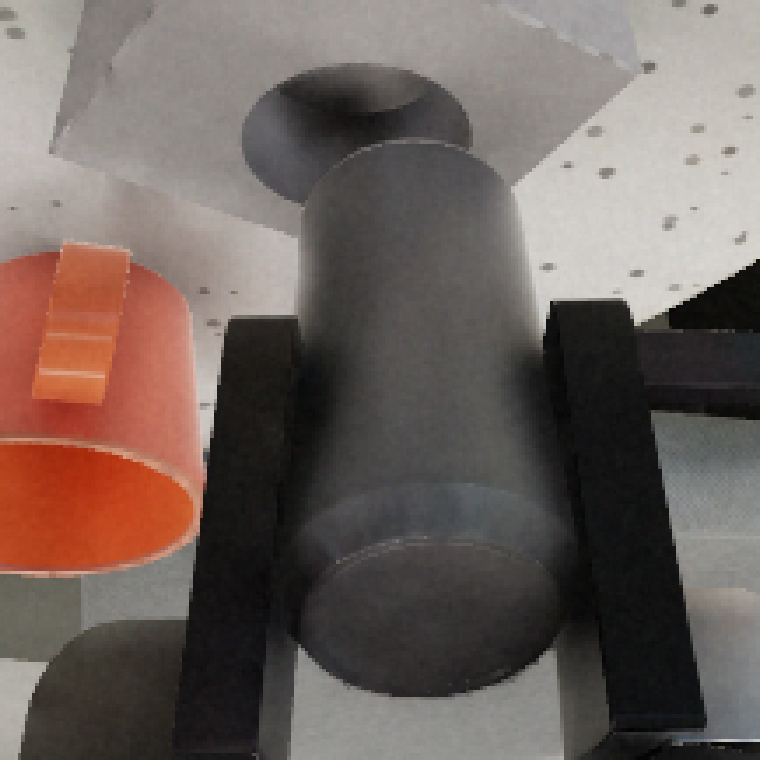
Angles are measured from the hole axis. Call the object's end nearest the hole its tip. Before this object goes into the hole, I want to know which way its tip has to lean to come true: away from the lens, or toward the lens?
Toward the lens
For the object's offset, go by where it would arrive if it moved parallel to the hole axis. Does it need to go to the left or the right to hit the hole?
left
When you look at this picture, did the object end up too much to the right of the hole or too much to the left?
right
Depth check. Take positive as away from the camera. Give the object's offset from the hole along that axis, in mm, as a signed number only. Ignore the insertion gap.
+1.9
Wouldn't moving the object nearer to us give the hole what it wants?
Yes
